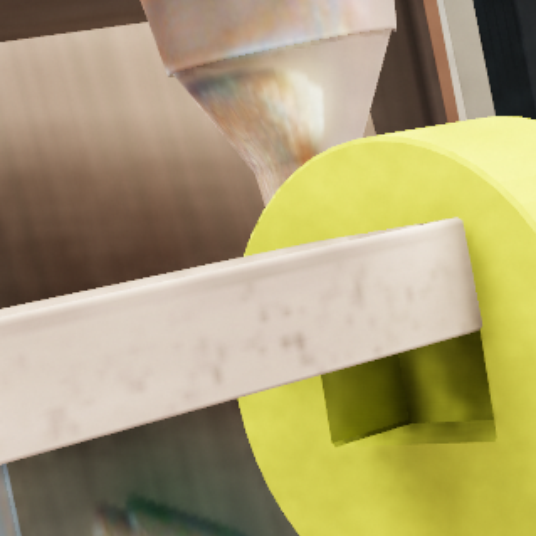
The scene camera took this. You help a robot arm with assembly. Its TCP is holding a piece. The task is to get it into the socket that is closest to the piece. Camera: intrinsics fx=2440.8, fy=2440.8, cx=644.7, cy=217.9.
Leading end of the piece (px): (395, 284)
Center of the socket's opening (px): (402, 379)
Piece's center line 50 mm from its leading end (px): (118, 352)
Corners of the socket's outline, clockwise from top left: (312, 321), (476, 308), (497, 441), (332, 447)
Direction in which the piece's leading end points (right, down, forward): [0.58, -0.14, 0.81]
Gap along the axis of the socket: 0.0003 m
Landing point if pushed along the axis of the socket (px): (397, 284)
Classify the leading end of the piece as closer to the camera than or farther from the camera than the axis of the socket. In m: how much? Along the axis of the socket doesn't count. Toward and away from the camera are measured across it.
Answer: Closer, 0.0036 m
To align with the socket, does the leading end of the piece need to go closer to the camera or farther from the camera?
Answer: Farther
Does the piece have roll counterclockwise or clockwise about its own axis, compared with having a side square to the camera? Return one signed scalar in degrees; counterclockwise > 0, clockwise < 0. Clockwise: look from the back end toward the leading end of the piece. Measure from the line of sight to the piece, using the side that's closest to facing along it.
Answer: -4
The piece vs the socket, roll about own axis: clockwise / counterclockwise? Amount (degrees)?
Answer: Counterclockwise, 3 degrees
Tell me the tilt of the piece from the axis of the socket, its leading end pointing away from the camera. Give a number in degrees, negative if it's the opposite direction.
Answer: 1
